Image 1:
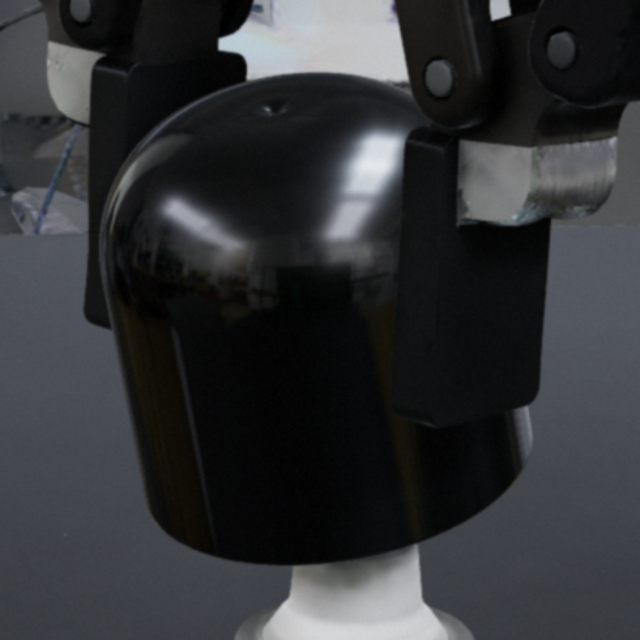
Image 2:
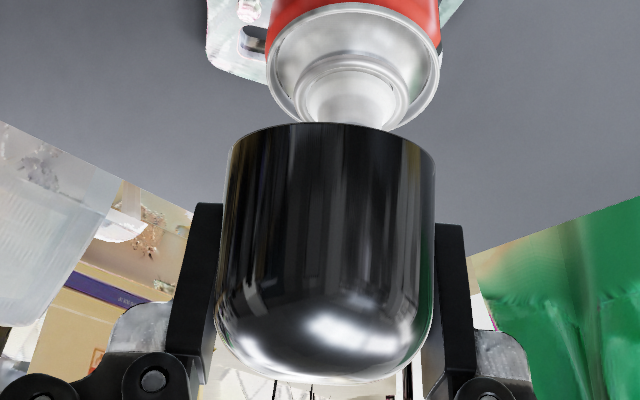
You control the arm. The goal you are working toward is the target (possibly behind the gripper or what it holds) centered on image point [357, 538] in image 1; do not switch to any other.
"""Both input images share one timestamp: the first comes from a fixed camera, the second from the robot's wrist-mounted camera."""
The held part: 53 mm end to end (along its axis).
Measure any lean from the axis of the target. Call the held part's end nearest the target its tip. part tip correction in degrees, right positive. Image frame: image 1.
-10
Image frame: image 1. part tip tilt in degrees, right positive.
10
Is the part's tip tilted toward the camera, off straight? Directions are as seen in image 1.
No.
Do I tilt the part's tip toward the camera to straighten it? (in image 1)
Yes.
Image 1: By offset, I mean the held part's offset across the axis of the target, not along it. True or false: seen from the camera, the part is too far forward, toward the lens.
False
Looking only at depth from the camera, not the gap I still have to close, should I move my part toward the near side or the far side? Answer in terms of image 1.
Toward the near side.
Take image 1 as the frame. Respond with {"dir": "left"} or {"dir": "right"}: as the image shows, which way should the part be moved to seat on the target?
{"dir": "right"}
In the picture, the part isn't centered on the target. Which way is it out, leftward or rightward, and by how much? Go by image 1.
Leftward, 2.8 mm
